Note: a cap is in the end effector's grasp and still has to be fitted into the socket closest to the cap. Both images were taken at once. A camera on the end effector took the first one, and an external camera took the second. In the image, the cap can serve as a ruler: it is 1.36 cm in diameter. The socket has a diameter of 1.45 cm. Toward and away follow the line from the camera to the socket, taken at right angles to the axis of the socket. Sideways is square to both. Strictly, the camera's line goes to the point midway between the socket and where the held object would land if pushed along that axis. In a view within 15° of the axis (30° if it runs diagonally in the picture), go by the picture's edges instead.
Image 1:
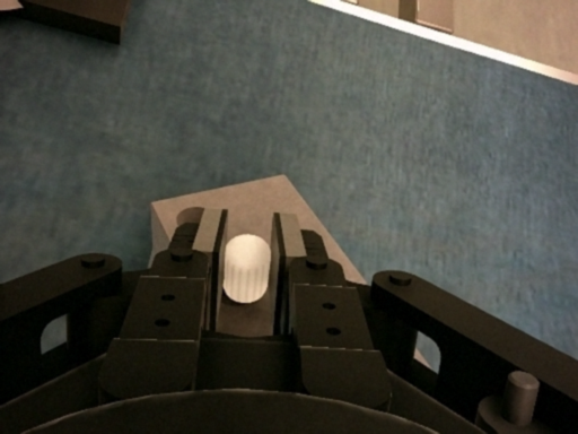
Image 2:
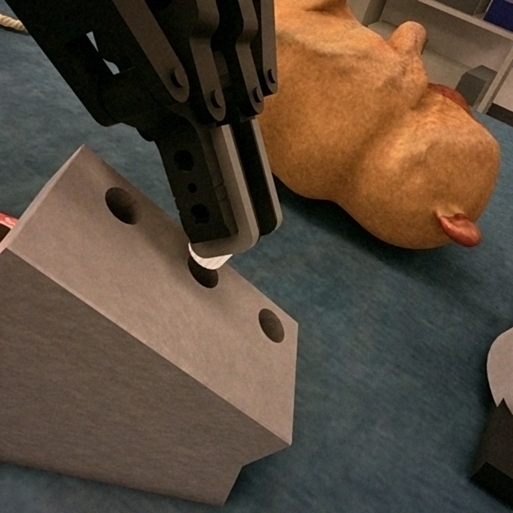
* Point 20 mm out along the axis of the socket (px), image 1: [237, 243]
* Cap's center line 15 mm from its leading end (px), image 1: [247, 256]
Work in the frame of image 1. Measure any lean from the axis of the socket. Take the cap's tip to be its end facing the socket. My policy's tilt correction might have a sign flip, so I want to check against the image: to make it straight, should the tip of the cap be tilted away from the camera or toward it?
The tip should be tilted toward the camera.
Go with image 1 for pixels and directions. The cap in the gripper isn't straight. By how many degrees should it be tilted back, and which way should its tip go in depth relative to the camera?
7°, tip toward the camera
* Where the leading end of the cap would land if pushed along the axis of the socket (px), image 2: [192, 263]
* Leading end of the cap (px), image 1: [244, 286]
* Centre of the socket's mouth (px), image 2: [203, 270]
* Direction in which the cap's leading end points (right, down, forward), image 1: [-0.10, 0.67, 0.73]
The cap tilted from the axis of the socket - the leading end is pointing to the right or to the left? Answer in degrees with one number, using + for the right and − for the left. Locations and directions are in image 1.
0
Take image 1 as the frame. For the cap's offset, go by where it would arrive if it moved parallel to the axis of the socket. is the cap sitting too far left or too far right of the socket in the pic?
too far right
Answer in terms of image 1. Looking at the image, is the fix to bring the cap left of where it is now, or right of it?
The fix is to bring it left.
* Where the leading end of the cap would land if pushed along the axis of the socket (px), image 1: [243, 299]
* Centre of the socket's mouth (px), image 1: [234, 288]
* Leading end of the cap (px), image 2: [203, 255]
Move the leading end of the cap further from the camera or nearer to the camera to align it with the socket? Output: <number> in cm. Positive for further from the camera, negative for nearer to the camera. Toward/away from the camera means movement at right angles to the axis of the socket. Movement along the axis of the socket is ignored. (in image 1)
0.42
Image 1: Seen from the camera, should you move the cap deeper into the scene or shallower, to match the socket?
Deeper
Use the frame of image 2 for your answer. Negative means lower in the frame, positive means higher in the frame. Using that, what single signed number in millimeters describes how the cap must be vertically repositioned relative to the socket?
-4.3 mm
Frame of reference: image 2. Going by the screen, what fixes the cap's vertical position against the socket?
Bring it lower
